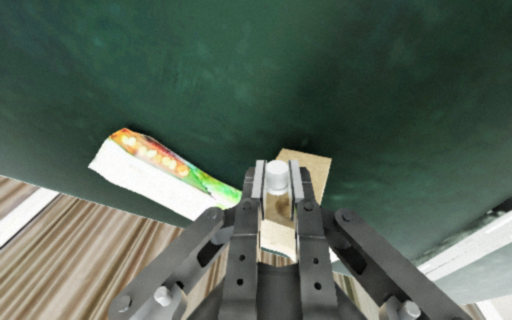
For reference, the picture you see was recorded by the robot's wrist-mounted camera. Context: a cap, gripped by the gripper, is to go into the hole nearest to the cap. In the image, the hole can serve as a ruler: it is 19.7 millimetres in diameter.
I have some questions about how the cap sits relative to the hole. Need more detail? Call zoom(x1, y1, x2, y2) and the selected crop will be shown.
zoom(210, 150, 310, 250)
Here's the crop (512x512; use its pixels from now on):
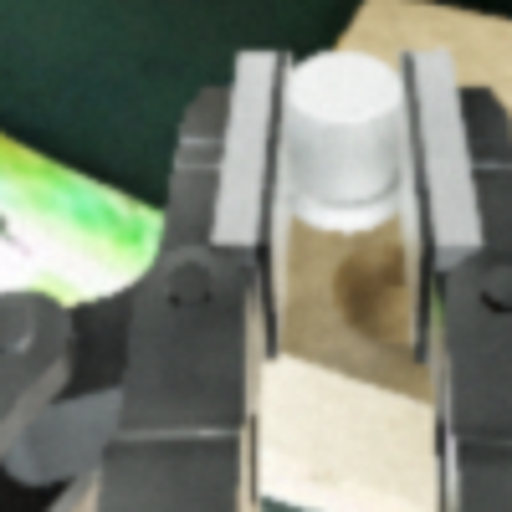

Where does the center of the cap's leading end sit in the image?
(342, 185)

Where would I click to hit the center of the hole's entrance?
(393, 290)

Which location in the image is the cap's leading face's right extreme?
(407, 189)

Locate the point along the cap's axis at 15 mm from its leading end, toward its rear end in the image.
(343, 106)

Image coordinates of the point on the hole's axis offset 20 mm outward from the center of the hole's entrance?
(399, 205)

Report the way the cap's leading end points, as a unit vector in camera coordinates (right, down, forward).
[0.05, 0.79, 0.62]

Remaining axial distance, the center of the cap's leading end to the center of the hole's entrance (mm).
26.6 mm

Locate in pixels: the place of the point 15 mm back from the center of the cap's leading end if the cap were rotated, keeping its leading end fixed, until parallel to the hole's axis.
(343, 107)

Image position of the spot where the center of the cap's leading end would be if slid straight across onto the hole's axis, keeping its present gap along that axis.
(401, 174)

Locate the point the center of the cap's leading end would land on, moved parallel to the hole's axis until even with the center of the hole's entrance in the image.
(340, 300)

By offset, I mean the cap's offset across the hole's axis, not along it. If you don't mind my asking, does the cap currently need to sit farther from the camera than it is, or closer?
farther

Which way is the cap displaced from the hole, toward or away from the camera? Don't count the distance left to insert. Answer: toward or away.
toward

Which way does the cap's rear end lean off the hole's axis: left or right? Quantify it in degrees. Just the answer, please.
right, 0.2°
